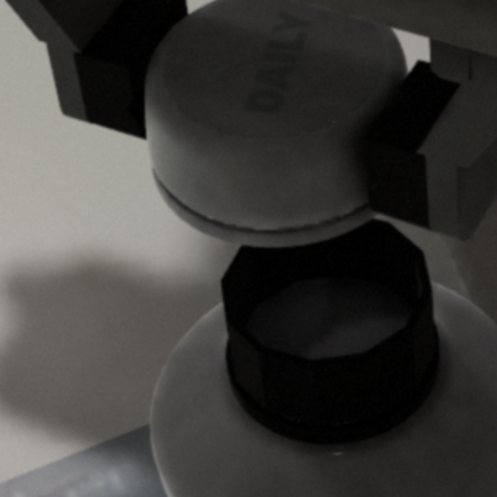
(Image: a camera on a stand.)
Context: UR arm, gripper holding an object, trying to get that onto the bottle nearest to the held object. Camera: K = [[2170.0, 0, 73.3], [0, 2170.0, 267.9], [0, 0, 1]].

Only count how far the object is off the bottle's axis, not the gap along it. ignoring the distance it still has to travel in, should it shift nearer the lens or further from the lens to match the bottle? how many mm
further from the lens, 1.4 mm

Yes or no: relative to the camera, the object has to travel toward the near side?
No

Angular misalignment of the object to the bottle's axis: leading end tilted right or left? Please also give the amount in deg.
0.5° left

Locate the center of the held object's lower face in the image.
(283, 154)

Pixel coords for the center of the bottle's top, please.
(325, 285)

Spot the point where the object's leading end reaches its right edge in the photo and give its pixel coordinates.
(415, 139)

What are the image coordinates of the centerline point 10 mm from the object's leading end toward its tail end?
(278, 106)

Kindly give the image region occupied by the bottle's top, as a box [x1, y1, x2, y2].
[220, 210, 431, 365]

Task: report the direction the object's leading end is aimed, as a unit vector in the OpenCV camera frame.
[0.15, 0.68, 0.71]

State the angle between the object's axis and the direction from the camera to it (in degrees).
46.5

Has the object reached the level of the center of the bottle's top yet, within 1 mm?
No

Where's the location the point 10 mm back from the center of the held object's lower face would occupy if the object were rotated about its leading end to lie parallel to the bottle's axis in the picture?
(277, 106)

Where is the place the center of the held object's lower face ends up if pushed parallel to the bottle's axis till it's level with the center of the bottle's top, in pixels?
(299, 294)

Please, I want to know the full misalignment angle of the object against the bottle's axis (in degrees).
0.5
